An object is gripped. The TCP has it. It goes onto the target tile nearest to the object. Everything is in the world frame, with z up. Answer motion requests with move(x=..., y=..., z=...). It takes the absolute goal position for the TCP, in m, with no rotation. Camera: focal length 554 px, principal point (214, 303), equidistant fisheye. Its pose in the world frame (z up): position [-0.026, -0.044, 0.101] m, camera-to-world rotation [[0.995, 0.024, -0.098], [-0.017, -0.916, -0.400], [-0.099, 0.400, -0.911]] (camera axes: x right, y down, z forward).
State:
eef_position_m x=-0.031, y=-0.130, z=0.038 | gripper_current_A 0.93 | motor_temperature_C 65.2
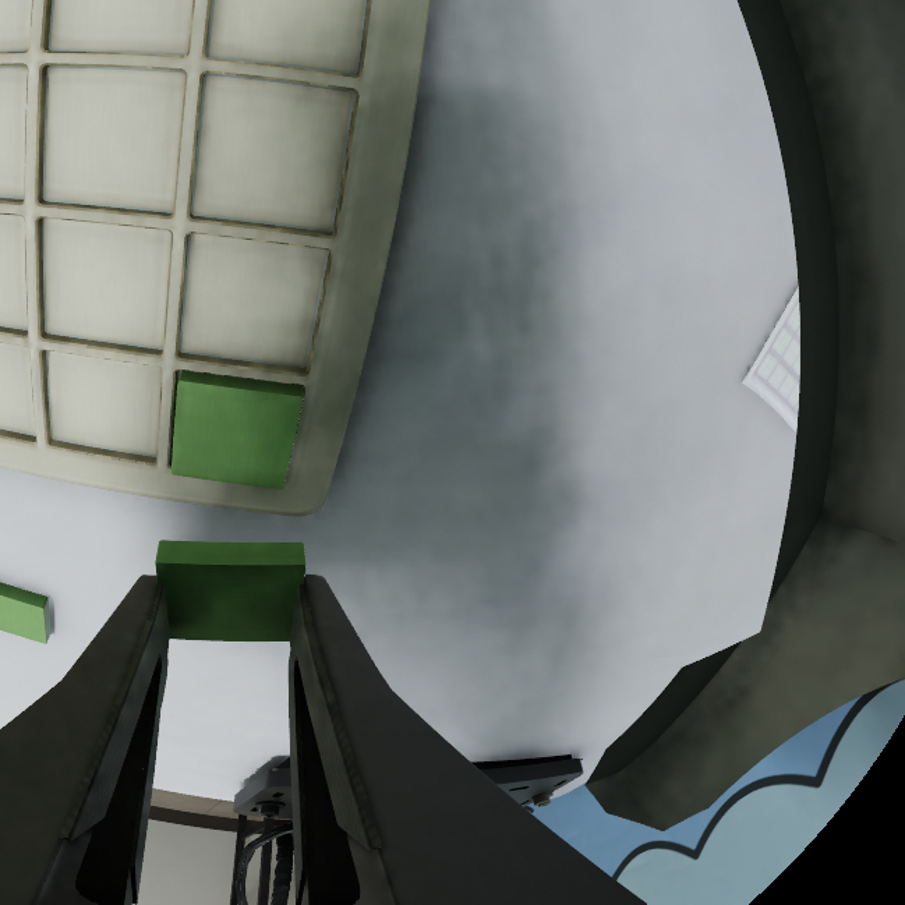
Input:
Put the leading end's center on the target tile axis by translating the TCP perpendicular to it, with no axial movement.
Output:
move(x=-0.033, y=-0.115, z=0.038)
